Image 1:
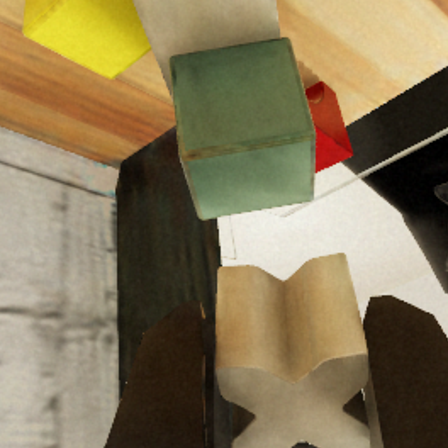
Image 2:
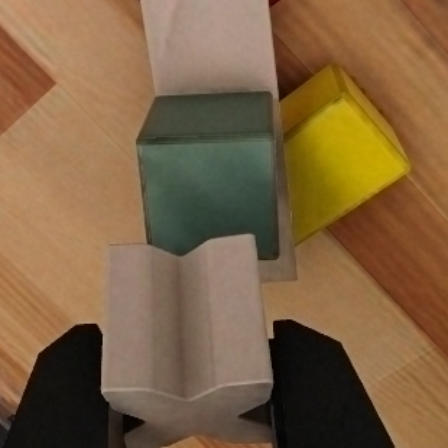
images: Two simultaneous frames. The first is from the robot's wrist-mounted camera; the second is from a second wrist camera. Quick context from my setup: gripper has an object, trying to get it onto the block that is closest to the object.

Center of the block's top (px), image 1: (253, 182)
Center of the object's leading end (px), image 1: (287, 306)
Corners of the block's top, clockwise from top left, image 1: (178, 158), (317, 135), (315, 203), (198, 223)
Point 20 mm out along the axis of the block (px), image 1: (268, 266)
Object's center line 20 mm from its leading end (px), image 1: (295, 391)
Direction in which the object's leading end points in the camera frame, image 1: [-0.01, -0.46, 0.89]
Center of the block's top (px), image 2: (208, 201)
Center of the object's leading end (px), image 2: (185, 276)
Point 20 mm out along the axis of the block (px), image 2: (202, 250)
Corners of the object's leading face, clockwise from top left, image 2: (104, 243), (254, 231), (258, 306), (127, 314)
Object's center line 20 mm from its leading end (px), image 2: (191, 390)
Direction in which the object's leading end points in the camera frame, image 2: [0.01, -0.72, 0.69]
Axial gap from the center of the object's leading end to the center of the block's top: 29 mm
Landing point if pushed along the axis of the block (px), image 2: (197, 201)
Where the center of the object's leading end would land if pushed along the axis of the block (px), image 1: (263, 181)
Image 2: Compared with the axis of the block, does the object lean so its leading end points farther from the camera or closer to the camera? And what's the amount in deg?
Closer, 27 degrees
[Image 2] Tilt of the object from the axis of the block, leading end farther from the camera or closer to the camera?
Closer
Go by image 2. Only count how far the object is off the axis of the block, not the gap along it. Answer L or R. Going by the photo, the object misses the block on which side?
L
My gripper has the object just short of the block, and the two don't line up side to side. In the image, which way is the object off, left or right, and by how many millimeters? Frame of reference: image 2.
Left, 2 mm
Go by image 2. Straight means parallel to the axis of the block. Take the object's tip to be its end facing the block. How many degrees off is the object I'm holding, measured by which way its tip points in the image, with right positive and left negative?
-10°
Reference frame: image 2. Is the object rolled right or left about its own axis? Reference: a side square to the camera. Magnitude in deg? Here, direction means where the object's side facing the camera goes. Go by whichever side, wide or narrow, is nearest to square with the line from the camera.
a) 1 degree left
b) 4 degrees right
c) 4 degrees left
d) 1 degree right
c
